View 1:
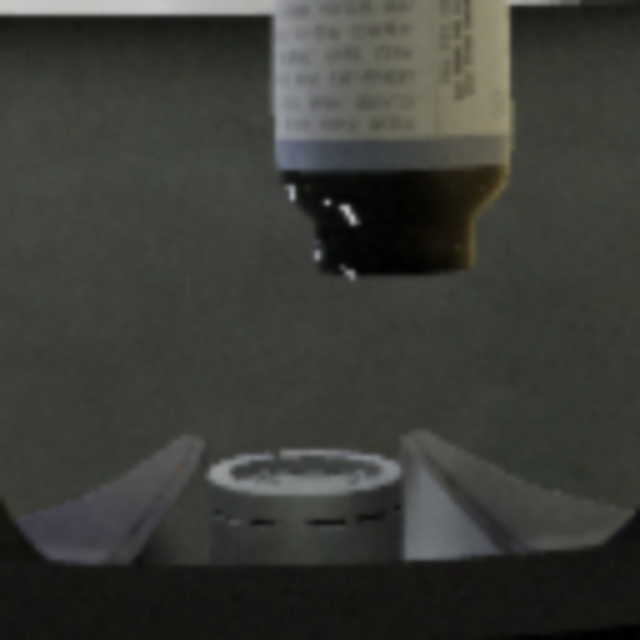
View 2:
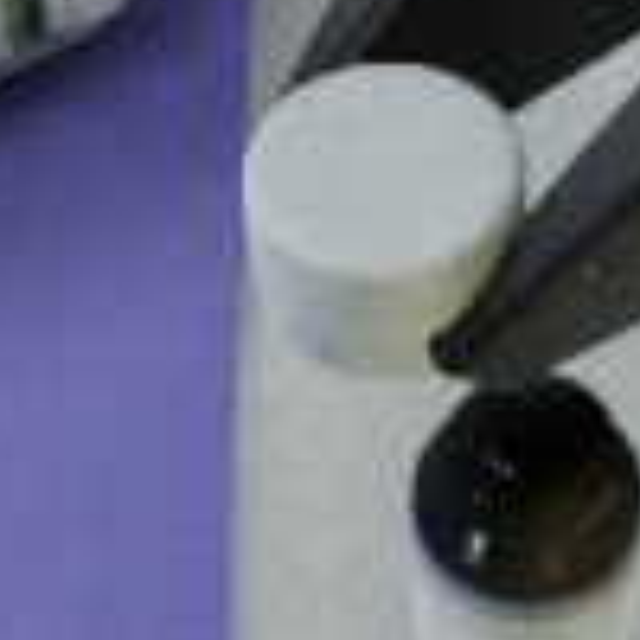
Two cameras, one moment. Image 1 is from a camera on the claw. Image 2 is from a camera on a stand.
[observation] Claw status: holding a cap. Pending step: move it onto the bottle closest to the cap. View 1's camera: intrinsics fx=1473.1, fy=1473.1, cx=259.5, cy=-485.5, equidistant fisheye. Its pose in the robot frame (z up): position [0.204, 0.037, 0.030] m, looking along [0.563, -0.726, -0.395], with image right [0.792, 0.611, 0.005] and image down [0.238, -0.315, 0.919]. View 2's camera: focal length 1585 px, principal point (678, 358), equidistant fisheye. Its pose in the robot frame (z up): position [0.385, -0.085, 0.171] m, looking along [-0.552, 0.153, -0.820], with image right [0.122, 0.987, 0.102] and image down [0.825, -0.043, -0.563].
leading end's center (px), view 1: (305, 471)
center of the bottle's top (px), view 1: (395, 267)
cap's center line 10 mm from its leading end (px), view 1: (306, 556)
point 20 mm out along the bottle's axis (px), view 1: (396, 453)
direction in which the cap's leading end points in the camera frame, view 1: [-0.01, -0.92, 0.40]
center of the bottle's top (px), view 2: (531, 441)
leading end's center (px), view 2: (389, 271)
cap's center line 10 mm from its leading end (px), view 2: (385, 190)
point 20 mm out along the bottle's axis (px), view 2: (538, 314)
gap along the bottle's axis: 23.8 mm
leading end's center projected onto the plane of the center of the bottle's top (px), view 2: (401, 428)
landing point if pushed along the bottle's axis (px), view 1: (304, 262)
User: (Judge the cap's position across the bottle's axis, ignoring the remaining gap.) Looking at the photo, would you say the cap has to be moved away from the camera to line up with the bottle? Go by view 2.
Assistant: No
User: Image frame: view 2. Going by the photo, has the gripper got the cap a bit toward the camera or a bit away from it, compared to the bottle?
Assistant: A bit away from the camera, 1.6 mm.
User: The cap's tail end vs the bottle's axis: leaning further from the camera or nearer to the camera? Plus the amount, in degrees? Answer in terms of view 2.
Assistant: 0°
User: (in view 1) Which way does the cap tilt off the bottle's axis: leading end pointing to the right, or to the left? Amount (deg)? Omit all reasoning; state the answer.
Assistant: 0°
